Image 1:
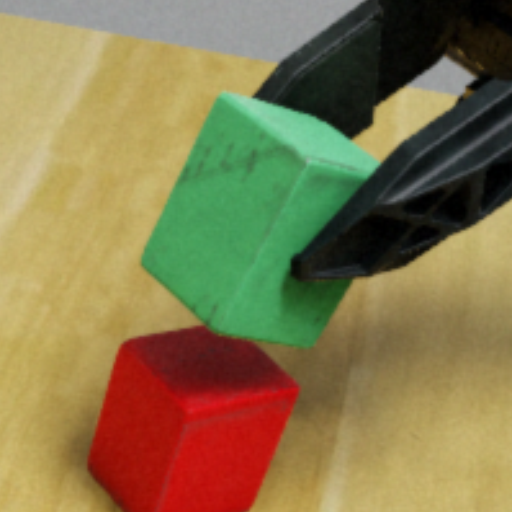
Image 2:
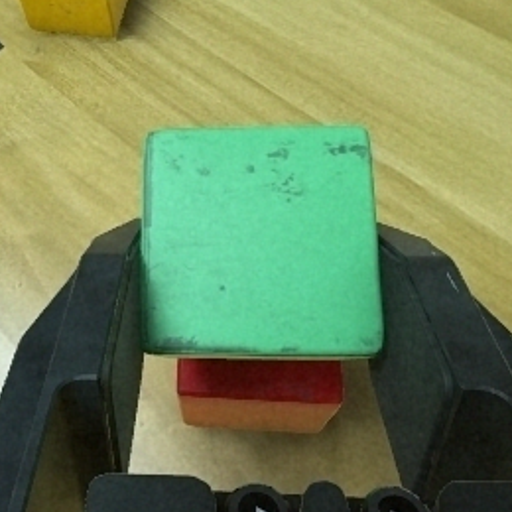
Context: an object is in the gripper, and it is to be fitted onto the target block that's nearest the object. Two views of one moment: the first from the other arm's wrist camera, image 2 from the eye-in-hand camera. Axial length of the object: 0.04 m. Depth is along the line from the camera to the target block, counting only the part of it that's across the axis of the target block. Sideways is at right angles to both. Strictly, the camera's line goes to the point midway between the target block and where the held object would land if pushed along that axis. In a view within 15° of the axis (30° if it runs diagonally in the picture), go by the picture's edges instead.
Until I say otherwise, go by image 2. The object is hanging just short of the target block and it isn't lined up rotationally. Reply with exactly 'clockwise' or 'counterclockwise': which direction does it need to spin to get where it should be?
clockwise
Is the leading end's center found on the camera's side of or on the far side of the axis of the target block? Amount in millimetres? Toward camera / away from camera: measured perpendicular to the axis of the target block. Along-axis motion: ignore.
far side, 5 mm
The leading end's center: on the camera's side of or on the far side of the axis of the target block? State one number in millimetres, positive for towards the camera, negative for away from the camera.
-5
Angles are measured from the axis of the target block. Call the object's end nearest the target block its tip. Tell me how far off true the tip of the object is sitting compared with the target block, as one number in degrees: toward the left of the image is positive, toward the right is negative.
2°
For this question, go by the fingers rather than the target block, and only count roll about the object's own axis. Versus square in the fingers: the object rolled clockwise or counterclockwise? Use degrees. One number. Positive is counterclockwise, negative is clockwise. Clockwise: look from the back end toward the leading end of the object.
1
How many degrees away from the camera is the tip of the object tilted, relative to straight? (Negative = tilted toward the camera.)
15°
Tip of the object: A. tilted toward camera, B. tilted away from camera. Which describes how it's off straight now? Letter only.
B
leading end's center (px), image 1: (223, 308)
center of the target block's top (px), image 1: (210, 361)
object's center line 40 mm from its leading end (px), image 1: (315, 136)
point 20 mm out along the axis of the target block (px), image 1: (236, 286)
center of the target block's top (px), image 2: (258, 318)
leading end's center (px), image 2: (246, 270)
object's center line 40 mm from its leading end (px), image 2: (257, 234)
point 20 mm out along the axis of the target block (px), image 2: (264, 287)
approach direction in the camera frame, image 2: [0.08, 0.49, 0.87]
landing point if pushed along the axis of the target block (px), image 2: (243, 298)
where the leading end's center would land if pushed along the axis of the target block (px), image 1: (202, 371)
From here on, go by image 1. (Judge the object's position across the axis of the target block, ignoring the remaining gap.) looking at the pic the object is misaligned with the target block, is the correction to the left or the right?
to the right
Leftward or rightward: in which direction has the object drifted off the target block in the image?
Leftward
